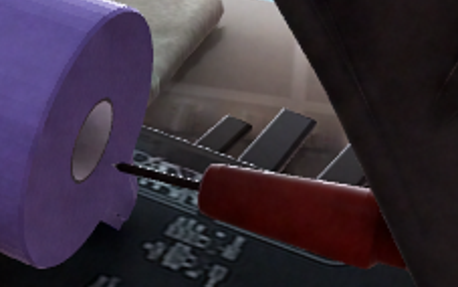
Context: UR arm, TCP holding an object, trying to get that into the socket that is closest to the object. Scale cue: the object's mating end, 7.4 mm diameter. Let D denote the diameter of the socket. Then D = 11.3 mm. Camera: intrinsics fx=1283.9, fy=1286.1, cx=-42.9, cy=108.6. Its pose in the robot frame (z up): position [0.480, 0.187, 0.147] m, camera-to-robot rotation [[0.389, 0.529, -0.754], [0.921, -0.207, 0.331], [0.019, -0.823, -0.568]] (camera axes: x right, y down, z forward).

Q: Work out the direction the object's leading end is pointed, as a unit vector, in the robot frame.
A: [-0.75, -0.66, -0.04]
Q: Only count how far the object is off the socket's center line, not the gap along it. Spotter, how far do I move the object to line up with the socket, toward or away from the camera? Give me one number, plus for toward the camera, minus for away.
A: +5.3 mm
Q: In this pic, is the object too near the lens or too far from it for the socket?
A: Too far
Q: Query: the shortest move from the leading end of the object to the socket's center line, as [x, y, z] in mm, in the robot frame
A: [1.6, -2.3, 5.0]
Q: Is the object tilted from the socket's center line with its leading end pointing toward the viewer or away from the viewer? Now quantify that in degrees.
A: Toward, 4.0 degrees
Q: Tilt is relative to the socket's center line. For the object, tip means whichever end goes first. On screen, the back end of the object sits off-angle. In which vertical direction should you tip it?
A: Down
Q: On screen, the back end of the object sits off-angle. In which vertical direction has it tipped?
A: Up
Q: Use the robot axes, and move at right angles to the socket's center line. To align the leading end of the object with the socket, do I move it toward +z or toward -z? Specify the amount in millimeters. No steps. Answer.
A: +z, 5.0 mm
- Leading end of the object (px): (111, 164)
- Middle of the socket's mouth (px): (92, 140)
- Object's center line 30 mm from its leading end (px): (329, 219)
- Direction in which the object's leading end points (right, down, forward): [-0.90, -0.22, 0.37]
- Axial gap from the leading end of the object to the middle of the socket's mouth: 1.9 mm
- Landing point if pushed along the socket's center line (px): (99, 159)
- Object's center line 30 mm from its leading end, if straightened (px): (319, 244)
